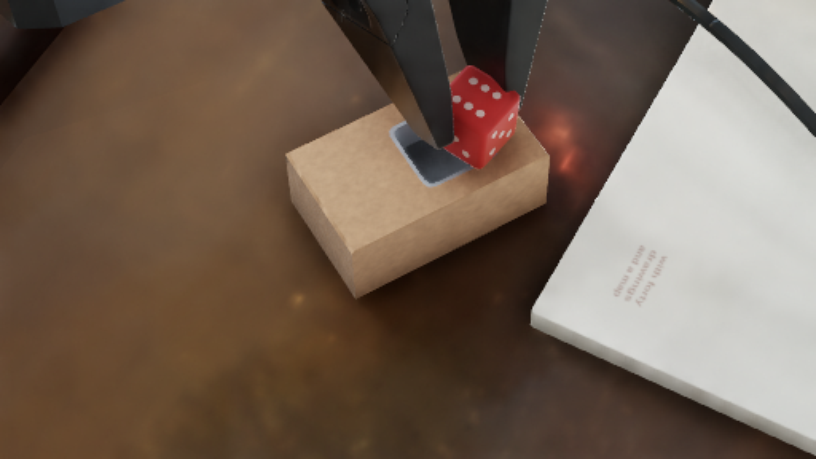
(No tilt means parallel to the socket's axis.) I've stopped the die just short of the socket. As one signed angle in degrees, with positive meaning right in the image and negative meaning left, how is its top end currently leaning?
3.0°
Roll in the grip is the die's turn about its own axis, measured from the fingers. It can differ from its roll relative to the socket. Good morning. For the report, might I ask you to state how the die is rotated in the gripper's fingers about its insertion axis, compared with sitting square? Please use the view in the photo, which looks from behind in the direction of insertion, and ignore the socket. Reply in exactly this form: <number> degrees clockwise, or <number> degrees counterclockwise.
19.5 degrees counterclockwise
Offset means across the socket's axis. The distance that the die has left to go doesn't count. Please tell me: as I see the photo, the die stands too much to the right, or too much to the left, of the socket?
Too much to the right
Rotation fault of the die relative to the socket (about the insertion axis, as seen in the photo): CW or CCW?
CCW
